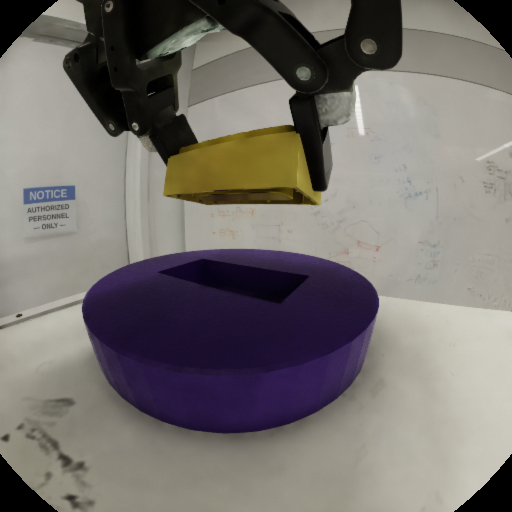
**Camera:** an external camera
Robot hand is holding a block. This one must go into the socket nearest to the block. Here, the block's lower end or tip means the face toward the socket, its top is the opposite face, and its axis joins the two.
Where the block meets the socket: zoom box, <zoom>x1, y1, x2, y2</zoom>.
<zoom>40, 50, 340, 350</zoom>
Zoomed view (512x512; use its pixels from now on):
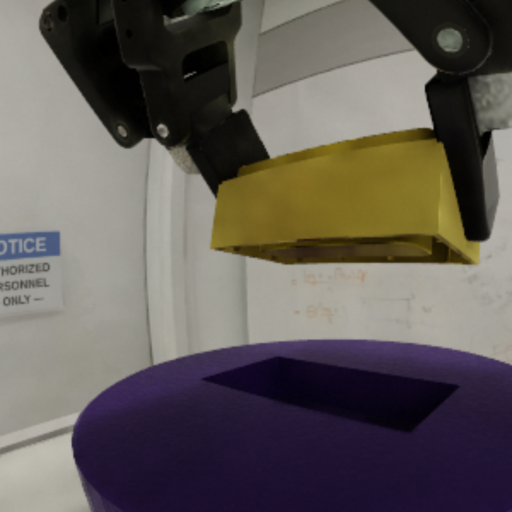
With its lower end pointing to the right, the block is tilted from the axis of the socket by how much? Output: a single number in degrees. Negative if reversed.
-5
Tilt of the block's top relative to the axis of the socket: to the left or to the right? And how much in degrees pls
right, 5 deg
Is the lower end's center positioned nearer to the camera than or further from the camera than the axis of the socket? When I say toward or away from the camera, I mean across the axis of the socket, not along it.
nearer
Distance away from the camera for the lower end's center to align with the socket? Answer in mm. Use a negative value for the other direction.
+3.2
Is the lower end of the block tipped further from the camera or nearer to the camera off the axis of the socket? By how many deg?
nearer, 7 deg
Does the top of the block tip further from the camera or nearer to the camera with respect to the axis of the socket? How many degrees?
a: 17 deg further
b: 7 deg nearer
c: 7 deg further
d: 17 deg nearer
c
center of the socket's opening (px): [323, 383]
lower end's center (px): [337, 252]
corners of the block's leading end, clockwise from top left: [209, 249], [438, 233], [479, 265], [285, 264]
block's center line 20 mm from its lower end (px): [345, 178]
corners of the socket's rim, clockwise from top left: [199, 379], [277, 356], [460, 385], [409, 432]
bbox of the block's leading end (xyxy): [209, 233, 479, 265]
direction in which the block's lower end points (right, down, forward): [-0.08, 0.99, 0.08]
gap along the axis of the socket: 34.9 mm
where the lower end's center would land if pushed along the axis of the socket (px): [338, 386]
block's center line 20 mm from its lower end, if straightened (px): [338, 175]
